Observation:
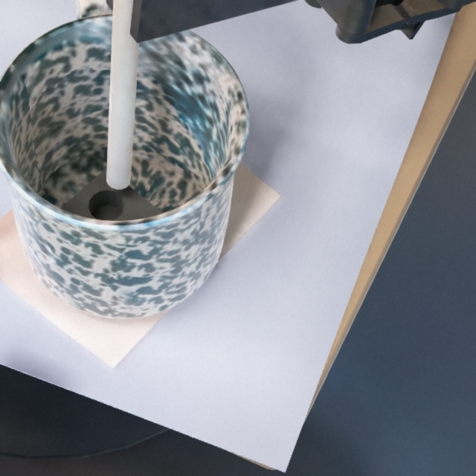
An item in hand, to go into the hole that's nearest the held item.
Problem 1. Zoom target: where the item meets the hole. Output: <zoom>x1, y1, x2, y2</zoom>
<zoom>50, 110, 200, 260</zoom>
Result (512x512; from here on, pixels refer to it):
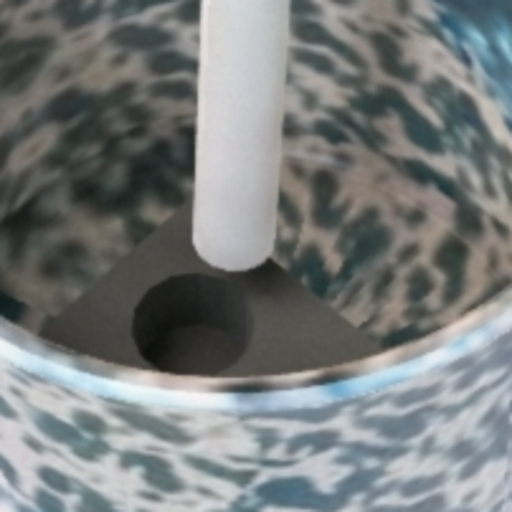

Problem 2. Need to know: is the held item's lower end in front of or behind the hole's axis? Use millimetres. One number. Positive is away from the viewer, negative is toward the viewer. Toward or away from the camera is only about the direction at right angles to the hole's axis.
+7

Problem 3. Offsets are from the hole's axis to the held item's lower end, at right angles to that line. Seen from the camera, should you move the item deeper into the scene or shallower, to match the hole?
Shallower

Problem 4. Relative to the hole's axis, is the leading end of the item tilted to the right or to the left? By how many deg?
3 degrees left

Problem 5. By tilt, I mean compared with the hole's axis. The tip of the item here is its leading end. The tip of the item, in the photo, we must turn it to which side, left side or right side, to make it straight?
right

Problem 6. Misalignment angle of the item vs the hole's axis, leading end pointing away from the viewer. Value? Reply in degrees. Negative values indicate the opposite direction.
-6

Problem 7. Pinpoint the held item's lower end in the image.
[233, 249]

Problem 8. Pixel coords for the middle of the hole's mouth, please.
[192, 325]

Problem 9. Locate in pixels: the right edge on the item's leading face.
[271, 248]

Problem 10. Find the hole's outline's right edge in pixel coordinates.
[254, 323]

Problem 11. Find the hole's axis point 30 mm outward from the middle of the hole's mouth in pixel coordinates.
[185, 182]

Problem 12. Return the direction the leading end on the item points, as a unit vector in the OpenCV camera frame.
[-0.10, 0.57, 0.81]

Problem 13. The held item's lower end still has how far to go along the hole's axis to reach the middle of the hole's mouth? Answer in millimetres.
5 mm

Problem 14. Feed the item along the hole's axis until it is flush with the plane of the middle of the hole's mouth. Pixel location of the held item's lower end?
[234, 272]

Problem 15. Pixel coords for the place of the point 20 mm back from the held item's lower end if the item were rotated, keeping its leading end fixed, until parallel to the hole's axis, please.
[230, 152]

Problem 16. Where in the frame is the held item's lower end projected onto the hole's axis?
[191, 302]

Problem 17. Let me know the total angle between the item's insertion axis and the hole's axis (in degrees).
7
